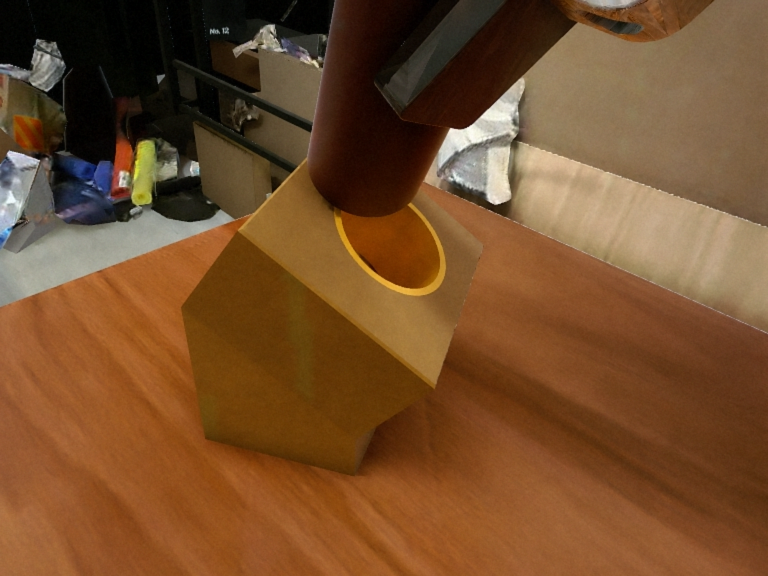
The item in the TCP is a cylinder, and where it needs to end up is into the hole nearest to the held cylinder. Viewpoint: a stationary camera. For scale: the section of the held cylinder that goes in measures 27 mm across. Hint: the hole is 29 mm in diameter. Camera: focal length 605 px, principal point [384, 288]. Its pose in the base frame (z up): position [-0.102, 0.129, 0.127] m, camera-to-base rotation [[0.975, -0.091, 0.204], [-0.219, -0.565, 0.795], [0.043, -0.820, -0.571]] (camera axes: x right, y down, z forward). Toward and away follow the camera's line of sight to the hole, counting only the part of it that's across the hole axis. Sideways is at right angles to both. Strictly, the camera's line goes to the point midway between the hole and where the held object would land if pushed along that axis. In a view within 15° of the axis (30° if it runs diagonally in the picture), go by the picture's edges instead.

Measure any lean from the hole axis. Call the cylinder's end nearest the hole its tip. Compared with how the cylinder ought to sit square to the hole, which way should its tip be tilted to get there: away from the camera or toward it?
Toward it

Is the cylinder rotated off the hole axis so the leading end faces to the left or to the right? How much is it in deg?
11 degrees right

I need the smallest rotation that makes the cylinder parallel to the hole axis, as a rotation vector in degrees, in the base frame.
[-10, 21, 15]

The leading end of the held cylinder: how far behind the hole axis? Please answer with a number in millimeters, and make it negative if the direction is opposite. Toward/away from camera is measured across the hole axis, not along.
3

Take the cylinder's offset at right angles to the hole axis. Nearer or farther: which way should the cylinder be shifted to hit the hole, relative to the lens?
Nearer

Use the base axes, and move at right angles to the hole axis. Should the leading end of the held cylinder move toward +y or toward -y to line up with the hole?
-y

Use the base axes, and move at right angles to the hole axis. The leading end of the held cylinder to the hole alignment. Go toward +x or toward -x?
+x

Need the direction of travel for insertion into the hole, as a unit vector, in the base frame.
[-0.48, 0.35, -0.81]
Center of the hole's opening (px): [392, 236]
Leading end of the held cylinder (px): [365, 166]
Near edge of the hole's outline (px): [368, 266]
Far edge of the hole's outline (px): [413, 210]
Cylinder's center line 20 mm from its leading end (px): [384, 111]
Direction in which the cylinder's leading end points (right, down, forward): [-0.22, 0.37, 0.90]
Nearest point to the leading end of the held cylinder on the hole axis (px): [410, 219]
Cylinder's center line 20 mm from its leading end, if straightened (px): [418, 105]
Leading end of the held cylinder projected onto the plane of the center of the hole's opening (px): [349, 184]
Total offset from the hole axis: 16 mm
